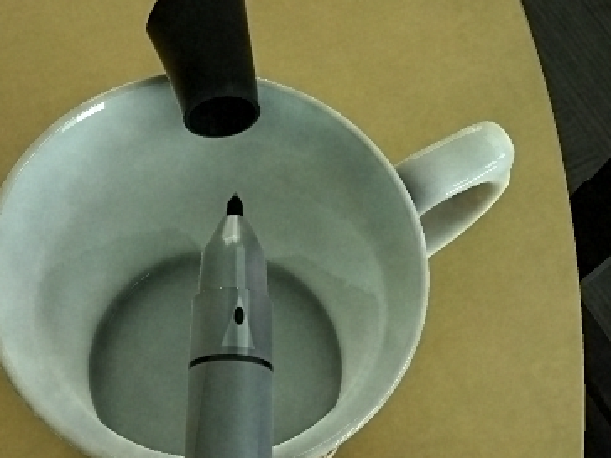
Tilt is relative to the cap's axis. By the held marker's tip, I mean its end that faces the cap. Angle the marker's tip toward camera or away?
toward
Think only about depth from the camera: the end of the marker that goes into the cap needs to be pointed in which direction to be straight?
Toward the camera
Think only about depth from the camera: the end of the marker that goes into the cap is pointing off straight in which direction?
Away from the camera
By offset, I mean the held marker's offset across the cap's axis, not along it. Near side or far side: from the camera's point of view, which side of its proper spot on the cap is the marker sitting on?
Near side
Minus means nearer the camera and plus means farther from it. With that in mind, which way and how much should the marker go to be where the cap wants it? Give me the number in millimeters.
+2.7 mm
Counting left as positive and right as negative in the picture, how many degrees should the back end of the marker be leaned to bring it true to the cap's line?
-10°
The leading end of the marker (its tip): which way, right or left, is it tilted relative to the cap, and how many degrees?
Right, 10°
